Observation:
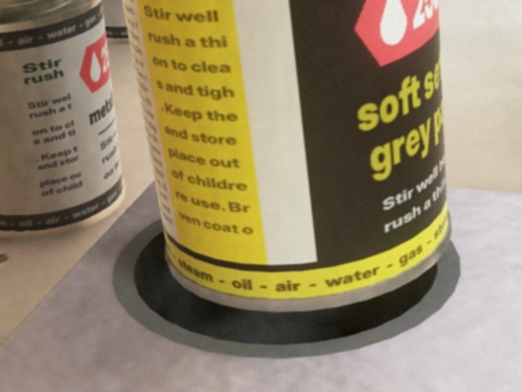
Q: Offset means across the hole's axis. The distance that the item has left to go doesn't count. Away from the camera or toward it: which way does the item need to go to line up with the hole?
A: away
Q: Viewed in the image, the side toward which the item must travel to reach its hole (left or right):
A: Left
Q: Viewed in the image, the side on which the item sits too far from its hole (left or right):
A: Right
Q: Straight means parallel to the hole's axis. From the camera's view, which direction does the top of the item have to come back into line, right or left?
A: Right
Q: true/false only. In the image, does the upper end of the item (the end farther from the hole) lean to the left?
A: true
